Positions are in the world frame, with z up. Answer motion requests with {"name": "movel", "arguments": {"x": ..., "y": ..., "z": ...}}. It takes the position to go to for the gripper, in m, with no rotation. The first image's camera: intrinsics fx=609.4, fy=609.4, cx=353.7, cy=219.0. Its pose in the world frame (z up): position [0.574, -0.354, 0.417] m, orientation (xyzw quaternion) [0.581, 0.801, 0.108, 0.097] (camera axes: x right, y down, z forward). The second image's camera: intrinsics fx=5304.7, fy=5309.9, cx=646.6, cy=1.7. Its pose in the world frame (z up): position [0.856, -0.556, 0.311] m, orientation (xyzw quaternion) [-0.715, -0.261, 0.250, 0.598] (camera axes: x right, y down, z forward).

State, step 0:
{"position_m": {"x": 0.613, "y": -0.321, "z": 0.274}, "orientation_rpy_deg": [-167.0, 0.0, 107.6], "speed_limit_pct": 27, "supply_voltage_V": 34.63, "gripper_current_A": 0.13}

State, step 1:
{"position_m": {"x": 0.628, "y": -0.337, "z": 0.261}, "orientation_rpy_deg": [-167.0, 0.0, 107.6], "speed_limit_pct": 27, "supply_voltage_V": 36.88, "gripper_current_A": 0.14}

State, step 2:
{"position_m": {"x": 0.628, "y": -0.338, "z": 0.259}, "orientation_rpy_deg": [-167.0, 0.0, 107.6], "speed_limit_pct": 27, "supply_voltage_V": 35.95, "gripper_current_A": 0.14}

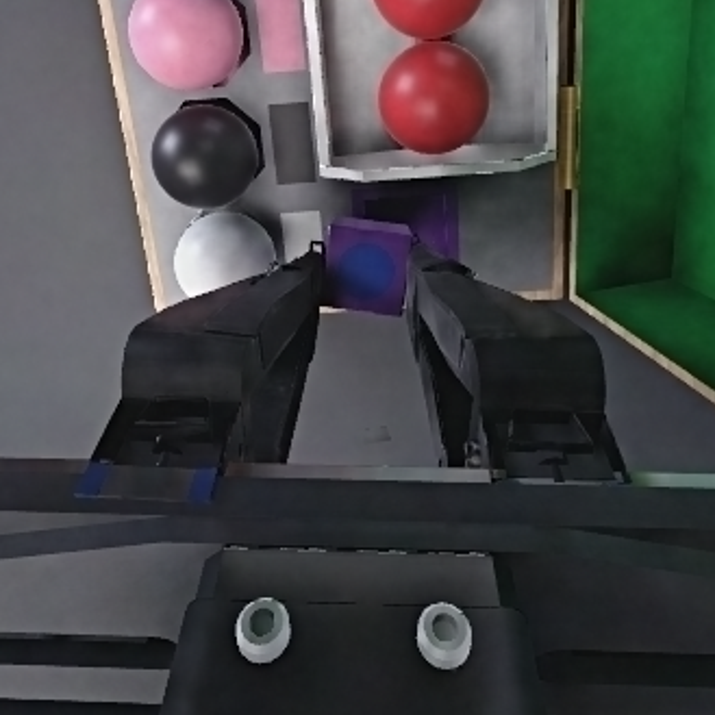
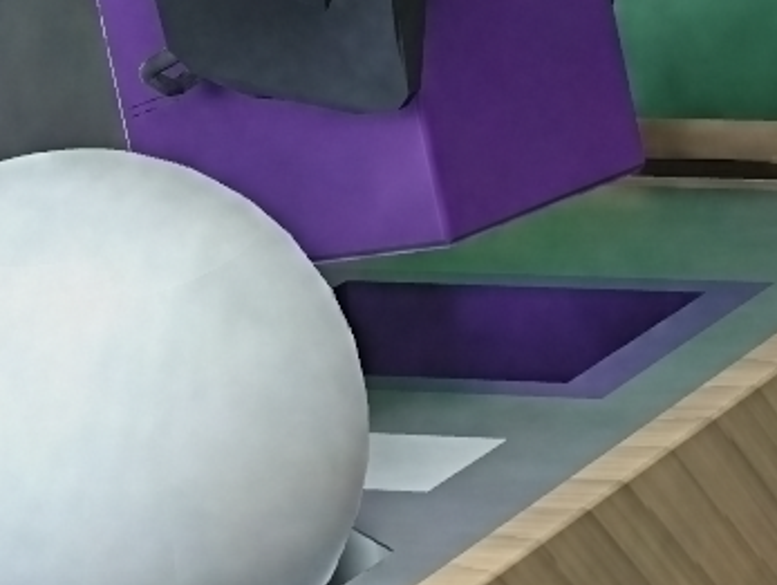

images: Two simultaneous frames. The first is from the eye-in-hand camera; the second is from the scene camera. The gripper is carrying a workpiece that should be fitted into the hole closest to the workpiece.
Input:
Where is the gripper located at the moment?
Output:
{"x": 0.628, "y": -0.338, "z": 0.259}
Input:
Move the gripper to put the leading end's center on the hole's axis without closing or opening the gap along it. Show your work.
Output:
Now at {"x": 0.628, "y": -0.338, "z": 0.259}
Move by {"x": -0.007, "y": 0.010, "z": 0.000}
x: 0.628 - 0.007 = 0.621
y: -0.338 + 0.010 = -0.328
z: 0.259 + 0.000 = 0.259
Answer: {"name": "movel", "arguments": {"x": 0.621, "y": -0.328, "z": 0.259}}
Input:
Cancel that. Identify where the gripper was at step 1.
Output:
{"x": 0.628, "y": -0.337, "z": 0.261}
